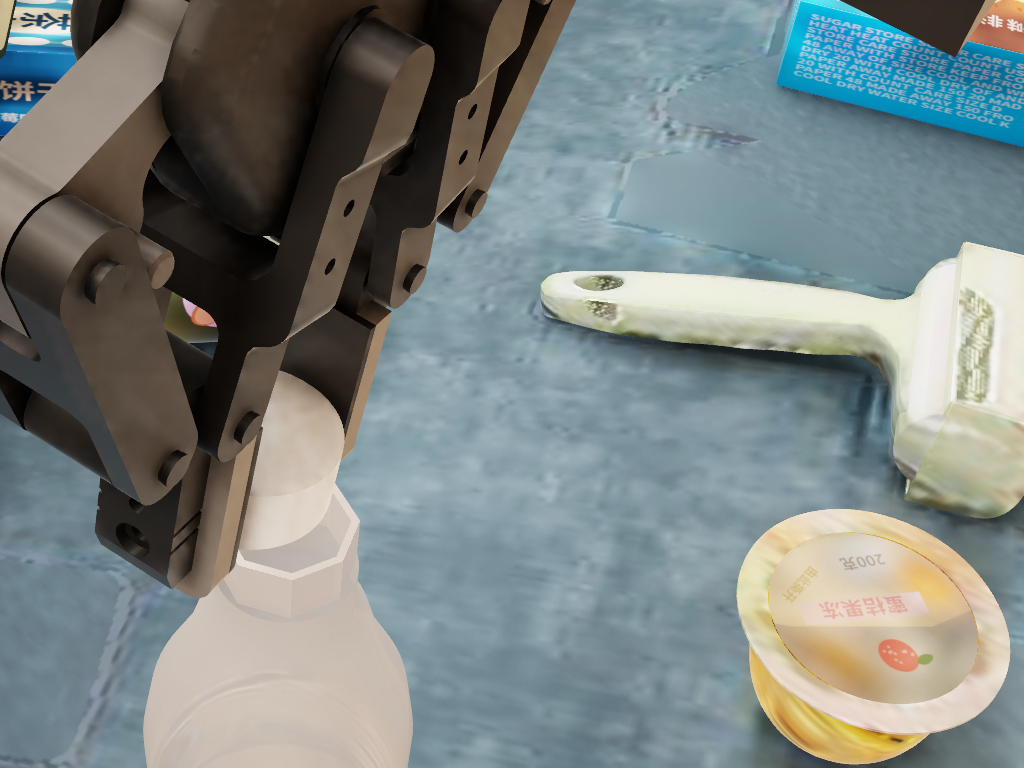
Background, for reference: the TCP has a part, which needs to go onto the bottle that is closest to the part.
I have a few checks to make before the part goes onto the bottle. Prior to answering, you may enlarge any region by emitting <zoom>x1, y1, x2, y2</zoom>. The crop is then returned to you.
<zoom>0, 370, 380, 750</zoom>
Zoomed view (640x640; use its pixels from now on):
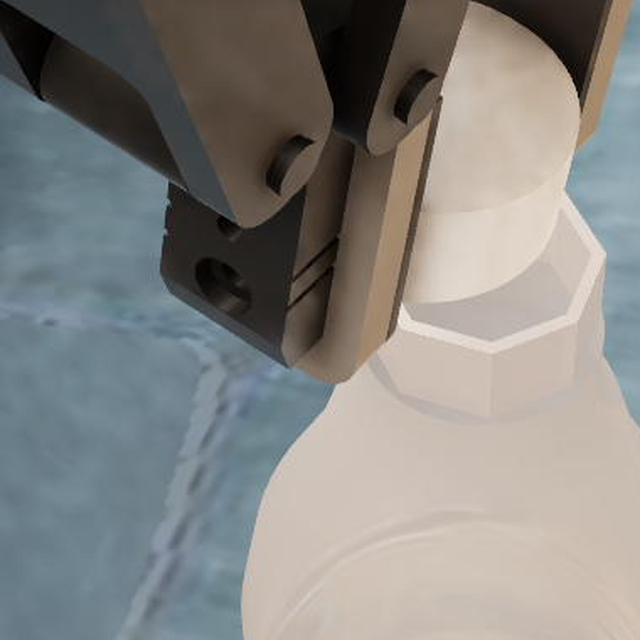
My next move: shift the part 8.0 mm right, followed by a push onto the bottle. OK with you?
Not yet. Tilt the part's top 7° left, pivoting on its bottom. Then make that move, and push it straight on.
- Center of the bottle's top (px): (485, 258)
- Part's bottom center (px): (408, 187)
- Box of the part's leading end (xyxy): [255, 80, 557, 302]
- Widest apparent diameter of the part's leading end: 304 px
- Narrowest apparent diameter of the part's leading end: 219 px
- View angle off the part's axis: 43°
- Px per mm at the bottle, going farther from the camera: 7.4
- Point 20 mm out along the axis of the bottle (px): (491, 127)
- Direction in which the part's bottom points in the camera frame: [-0.25, 0.72, 0.65]
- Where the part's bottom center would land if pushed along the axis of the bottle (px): (407, 253)
